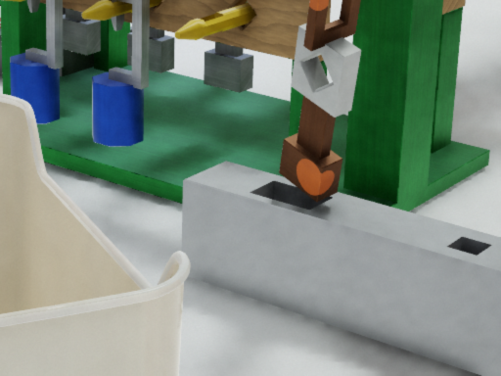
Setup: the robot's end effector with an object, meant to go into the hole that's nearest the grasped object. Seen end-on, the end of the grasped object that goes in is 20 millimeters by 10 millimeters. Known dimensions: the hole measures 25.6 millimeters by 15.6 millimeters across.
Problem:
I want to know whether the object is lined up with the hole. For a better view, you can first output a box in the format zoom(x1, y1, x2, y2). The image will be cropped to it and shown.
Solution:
zoom(140, 0, 400, 260)
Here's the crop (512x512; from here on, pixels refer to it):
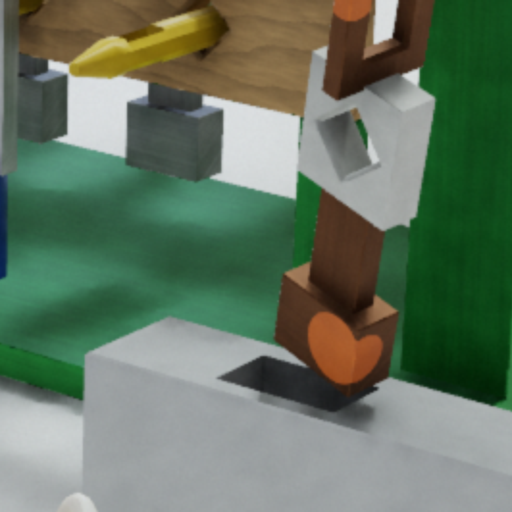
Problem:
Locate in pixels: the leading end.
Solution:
[330, 359]
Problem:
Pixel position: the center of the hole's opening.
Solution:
[297, 383]
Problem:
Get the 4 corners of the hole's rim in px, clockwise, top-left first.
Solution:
[214, 378], [263, 355], [380, 388], [333, 412]
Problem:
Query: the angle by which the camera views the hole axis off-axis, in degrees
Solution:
69°
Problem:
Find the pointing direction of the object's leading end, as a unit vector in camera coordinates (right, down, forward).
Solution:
[-0.10, 0.78, 0.62]
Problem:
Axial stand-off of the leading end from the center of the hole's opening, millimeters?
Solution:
6.8 mm
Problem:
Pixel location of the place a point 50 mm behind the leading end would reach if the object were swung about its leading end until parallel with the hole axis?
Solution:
[344, 87]
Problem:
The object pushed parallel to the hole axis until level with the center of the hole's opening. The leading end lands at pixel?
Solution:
[328, 394]
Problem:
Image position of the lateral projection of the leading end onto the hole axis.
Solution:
[299, 348]
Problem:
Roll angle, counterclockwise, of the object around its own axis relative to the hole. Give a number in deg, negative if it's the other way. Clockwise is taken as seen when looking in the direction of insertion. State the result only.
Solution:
-13
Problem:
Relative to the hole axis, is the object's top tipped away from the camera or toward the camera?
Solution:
Toward
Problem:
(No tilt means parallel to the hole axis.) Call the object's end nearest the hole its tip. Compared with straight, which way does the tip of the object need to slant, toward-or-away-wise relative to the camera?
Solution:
Toward the camera
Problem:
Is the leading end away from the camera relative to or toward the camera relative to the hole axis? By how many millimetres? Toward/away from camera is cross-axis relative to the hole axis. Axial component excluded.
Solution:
Toward, 5.0 mm
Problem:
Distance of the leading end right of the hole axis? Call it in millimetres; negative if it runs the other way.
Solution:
5.6
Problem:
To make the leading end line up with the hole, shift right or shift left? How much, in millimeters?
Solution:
Left, 5.6 mm
